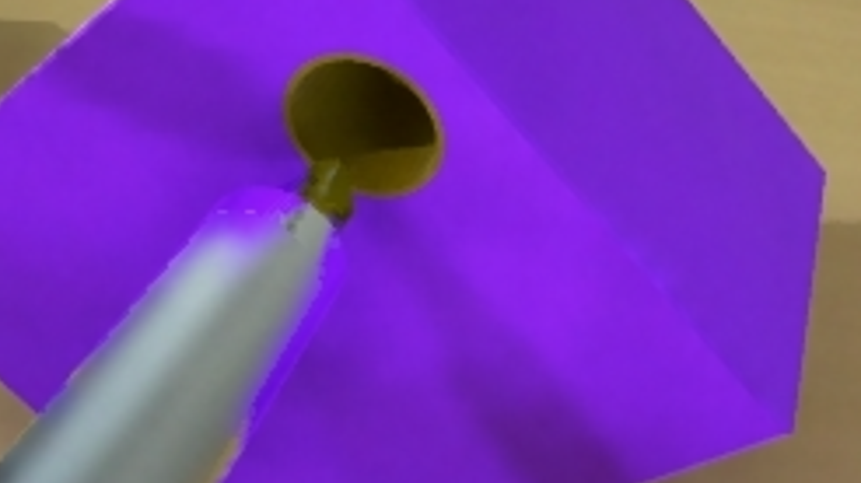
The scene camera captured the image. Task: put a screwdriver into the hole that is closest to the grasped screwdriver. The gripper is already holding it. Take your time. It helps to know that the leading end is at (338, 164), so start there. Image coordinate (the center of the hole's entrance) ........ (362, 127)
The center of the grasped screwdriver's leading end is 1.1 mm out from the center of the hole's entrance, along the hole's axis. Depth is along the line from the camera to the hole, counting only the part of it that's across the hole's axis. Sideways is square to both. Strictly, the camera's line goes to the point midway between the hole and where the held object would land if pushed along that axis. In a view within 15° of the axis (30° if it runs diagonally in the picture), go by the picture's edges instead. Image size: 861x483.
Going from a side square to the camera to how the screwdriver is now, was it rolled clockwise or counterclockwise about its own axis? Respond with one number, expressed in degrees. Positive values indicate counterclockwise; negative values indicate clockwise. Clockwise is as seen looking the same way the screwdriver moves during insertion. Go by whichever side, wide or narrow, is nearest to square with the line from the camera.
-15

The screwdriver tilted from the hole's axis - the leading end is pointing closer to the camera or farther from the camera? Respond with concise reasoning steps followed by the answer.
If it were straight, the screwdriver would be seen about 43° from end-on
It's seen about 35° from end-on
Its rear end leans 43 - 35 = 8° closer to the camera, so its leading end points farther from the camera
Final answer: Farther

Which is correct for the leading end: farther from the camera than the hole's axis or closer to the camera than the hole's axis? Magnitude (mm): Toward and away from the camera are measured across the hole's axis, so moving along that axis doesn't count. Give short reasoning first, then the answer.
Leading end at (338, 164), hole at (362, 127)
Gap along the axis ≈ 1.1 mm
Pushed straight in, it lands at (344, 156)
Its miss has a component of 33.3 px farther from the camera
Scale that way ≈ 10.64 px/mm
Offset = 33.3 / 10.64 = 3.1 mm
Final answer: Farther, 3.1 mm
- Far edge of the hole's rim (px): (331, 175)
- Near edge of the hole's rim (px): (396, 76)
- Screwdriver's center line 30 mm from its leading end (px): (129, 447)
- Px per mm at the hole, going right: 14.5
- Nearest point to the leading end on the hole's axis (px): (356, 136)
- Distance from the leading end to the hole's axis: 3.1 mm
